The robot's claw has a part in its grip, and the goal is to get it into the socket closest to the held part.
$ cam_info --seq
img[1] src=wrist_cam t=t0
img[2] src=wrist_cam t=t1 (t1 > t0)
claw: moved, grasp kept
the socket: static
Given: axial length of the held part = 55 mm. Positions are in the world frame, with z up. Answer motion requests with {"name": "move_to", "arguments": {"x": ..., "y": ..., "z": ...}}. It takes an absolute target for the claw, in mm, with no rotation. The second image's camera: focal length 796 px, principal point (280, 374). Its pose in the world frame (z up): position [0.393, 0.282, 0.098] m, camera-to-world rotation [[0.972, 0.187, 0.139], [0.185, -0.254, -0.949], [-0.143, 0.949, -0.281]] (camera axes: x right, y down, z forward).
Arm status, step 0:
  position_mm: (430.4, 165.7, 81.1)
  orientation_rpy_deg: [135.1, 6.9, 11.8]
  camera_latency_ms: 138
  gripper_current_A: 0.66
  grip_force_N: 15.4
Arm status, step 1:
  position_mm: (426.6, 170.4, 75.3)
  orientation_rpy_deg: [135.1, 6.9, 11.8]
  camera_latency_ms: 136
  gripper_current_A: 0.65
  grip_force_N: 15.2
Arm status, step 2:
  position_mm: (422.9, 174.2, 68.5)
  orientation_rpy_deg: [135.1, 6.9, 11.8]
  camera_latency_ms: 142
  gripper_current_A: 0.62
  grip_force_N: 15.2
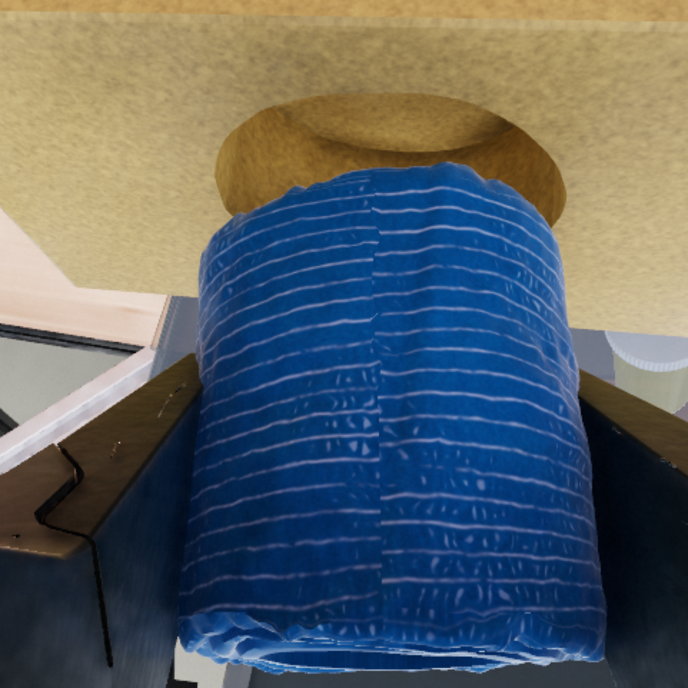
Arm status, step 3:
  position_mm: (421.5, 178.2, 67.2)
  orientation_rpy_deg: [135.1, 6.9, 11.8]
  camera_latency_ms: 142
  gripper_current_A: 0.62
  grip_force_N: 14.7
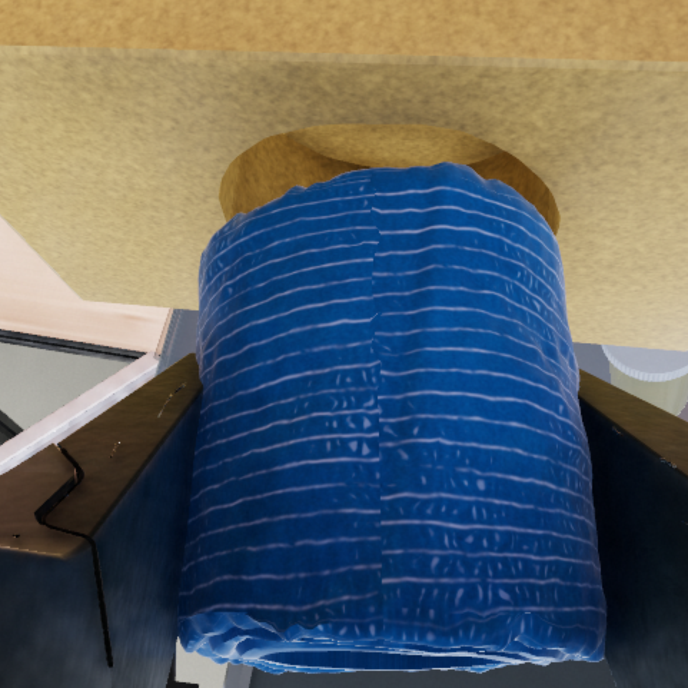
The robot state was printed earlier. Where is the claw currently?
(421.5, 178.2, 67.2)

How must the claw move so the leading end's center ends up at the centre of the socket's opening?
{"name": "move_to", "arguments": {"x": 423.4, "y": 172.4, "z": 58.0}}

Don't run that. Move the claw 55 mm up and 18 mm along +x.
{"name": "move_to", "arguments": {"x": 439.5, "y": 178.2, "z": 122.2}}
